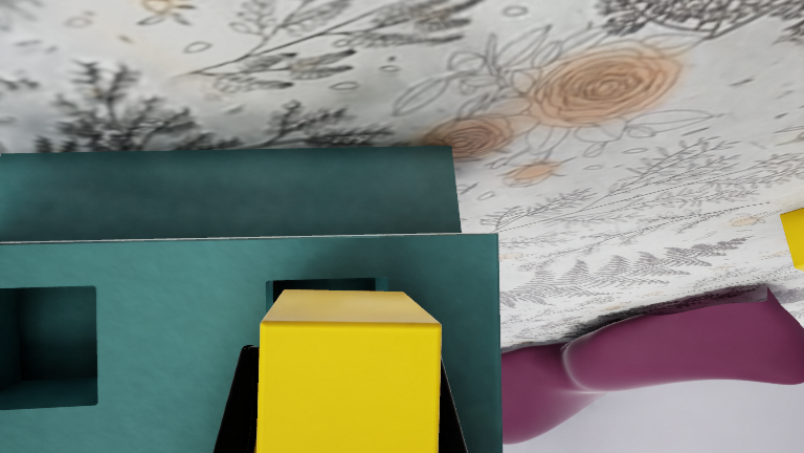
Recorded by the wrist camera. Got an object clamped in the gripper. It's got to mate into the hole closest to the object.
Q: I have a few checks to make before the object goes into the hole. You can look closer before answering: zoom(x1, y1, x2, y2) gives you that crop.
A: zoom(200, 203, 450, 453)
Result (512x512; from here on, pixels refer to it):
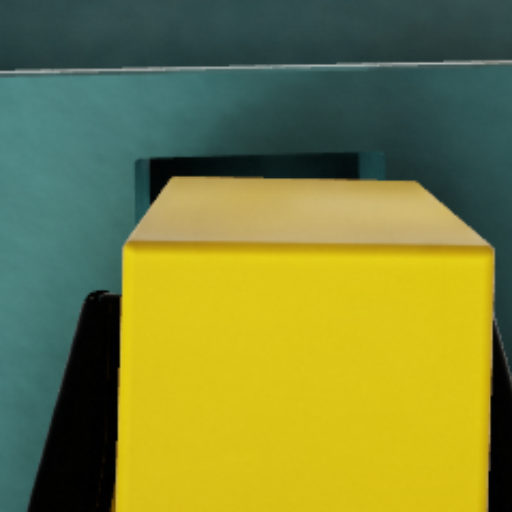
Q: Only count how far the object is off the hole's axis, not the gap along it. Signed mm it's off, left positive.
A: -2.9 mm
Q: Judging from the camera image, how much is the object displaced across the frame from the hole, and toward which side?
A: 2.9 mm toward the right
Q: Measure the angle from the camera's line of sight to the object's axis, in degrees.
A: 10
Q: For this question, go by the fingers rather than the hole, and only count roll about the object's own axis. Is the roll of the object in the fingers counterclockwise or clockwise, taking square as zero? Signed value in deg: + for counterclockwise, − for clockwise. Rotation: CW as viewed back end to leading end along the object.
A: -1
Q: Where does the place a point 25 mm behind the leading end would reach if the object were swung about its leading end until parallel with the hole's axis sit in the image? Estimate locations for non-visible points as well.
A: [306, 341]
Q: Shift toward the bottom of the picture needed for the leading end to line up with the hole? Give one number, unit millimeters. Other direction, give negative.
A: -1.4
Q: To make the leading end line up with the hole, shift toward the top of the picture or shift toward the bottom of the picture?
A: Up
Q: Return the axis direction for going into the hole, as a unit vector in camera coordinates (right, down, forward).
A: [-0.14, 0.01, 0.99]
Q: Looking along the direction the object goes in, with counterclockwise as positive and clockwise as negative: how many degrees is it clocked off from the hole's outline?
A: -3°
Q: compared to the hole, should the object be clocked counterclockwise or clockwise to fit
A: counterclockwise
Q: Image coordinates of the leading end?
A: [292, 293]
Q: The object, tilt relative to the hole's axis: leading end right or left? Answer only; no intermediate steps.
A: Right
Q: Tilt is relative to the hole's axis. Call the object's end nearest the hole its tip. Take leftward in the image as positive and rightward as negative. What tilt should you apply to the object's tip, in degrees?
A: 2°
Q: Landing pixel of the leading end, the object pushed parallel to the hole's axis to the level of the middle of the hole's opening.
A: [289, 283]
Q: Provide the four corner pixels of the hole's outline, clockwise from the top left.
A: [134, 158], [384, 151], [389, 382], [138, 395]
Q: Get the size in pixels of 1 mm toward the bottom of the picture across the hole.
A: 9.1
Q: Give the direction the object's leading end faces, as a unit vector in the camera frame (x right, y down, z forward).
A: [-0.11, 0.00, 0.99]
